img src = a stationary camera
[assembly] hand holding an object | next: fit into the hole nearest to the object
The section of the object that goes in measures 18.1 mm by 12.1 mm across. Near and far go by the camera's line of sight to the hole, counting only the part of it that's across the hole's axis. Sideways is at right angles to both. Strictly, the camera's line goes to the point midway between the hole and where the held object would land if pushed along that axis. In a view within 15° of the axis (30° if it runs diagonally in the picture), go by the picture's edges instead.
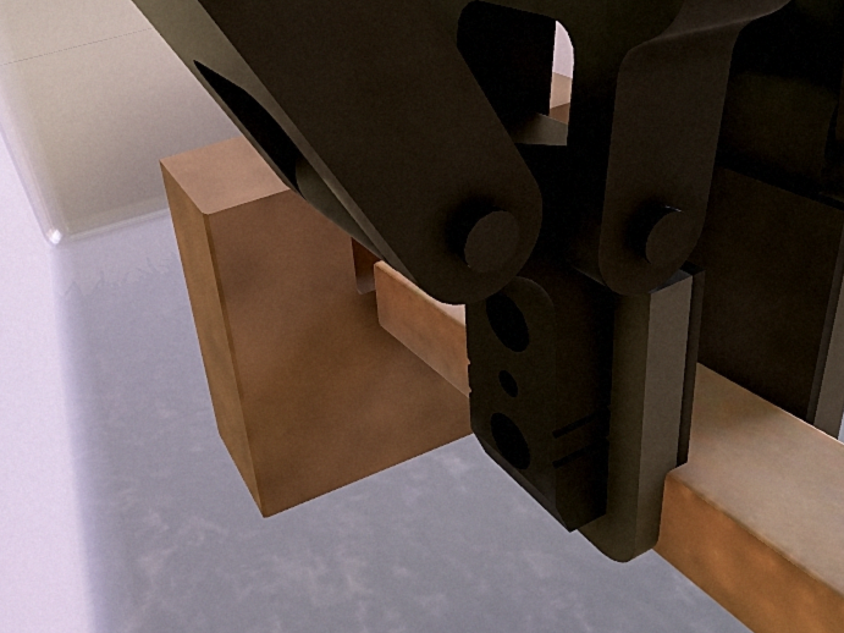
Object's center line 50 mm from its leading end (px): (670, 450)
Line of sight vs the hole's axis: 40°
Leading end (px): (420, 277)
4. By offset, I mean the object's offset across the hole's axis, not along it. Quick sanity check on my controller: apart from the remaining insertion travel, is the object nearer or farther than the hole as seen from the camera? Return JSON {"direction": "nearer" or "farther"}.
{"direction": "farther"}
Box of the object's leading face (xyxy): [371, 229, 466, 324]
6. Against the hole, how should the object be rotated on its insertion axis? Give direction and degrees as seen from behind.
Anticlockwise 2°
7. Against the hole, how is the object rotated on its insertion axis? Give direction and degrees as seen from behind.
Clockwise 2°
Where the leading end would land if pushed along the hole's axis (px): (414, 272)
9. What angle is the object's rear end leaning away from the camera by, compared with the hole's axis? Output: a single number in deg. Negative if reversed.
1
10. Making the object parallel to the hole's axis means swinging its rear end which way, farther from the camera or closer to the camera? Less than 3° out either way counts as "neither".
neither
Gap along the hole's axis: 2 mm
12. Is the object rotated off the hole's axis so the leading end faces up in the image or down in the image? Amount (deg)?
Down, 3°
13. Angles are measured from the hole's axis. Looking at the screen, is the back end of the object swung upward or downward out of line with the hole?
upward
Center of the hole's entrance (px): (415, 229)
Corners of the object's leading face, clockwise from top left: (371, 262), (463, 229), (466, 291), (377, 324)
